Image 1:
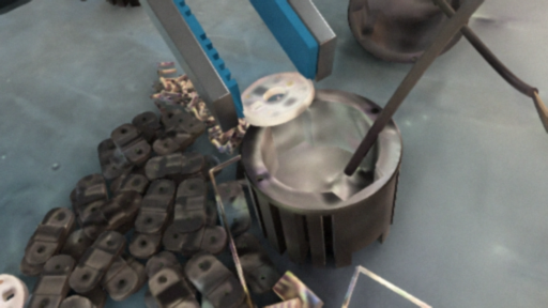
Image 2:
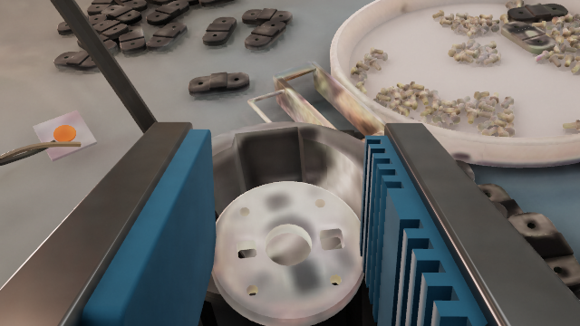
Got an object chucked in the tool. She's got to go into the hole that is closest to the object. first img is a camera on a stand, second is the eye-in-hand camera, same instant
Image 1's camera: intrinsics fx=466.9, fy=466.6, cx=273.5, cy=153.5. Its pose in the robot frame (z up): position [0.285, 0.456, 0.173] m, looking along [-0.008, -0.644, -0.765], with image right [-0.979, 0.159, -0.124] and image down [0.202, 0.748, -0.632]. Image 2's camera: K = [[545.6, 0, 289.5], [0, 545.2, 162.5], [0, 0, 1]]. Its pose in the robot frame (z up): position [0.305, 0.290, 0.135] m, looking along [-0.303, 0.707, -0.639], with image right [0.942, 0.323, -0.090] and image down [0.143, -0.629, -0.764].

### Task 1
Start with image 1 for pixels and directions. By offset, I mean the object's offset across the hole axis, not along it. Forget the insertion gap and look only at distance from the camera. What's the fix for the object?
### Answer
Move it toward the camera.

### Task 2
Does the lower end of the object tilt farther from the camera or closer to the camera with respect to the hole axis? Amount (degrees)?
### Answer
closer, 9.0°

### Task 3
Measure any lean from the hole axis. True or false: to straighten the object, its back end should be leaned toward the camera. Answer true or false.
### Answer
true

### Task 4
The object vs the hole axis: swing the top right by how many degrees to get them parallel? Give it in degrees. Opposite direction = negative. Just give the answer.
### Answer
9.6

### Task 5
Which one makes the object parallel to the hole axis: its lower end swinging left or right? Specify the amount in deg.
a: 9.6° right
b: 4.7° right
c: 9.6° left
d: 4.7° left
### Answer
c

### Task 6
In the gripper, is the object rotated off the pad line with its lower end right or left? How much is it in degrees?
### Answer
Unclear from this view: probably between 13.0° left and 18.0° right. I'd look again from closer, or from another side.
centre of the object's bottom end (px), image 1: (276, 100)
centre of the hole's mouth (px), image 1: (319, 142)
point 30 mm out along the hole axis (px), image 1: (314, 69)
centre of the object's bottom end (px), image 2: (288, 252)
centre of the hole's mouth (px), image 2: (270, 194)
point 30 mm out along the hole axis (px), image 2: (249, 62)
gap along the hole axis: 5 mm
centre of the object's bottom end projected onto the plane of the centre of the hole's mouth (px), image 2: (290, 272)
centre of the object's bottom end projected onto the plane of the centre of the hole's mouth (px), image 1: (278, 111)

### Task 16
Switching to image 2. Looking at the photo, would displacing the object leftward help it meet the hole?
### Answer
Yes

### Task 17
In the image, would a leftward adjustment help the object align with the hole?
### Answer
Yes
